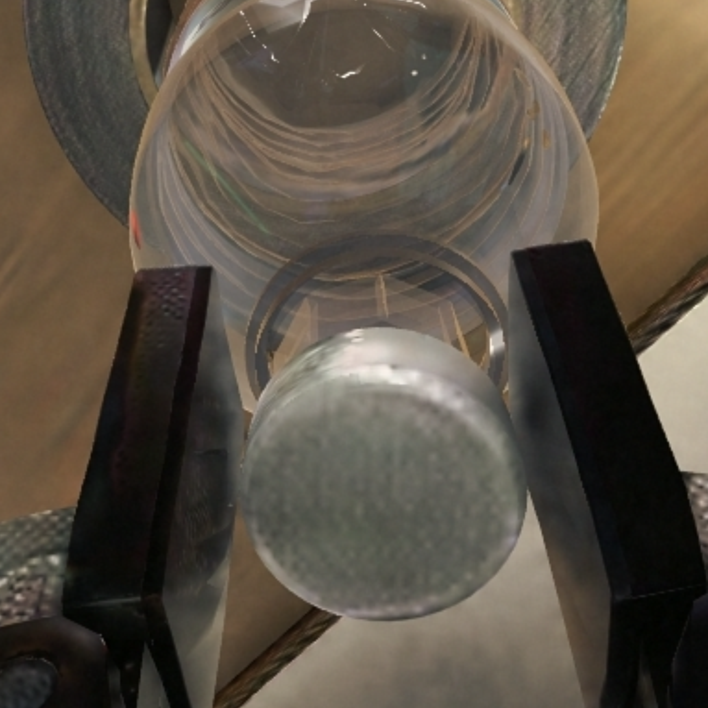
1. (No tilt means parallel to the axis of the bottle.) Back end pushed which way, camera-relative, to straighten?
Away from the camera.
